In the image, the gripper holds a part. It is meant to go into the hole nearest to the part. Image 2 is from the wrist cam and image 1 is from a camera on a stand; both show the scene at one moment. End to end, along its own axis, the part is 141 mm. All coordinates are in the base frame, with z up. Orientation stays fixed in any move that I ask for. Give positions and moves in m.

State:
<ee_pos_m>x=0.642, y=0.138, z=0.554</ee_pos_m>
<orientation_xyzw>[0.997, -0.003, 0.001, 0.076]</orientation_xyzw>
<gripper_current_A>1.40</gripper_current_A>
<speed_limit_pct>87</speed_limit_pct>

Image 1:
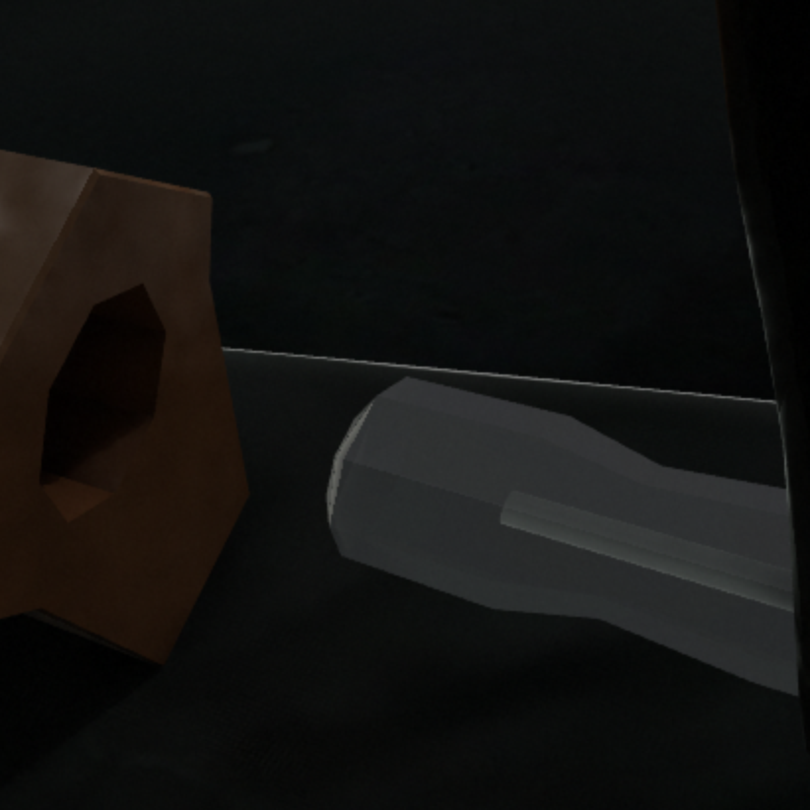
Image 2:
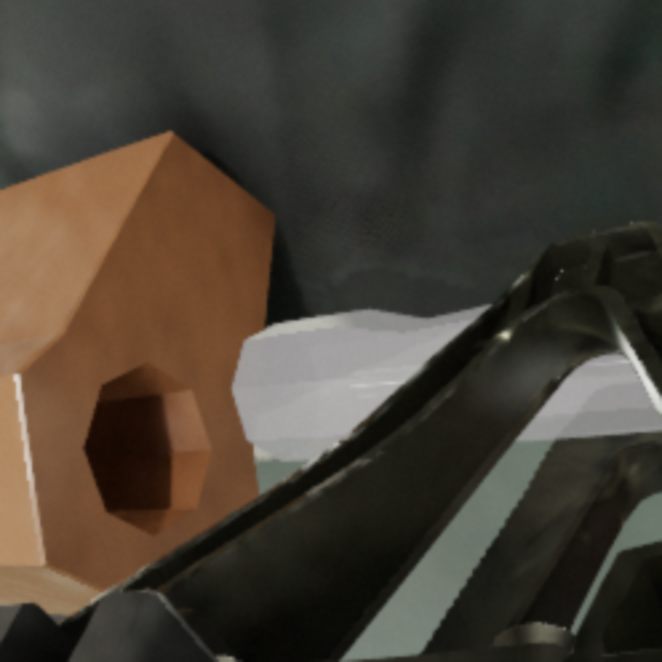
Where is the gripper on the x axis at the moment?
0.642 m
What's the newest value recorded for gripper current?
1.40 A
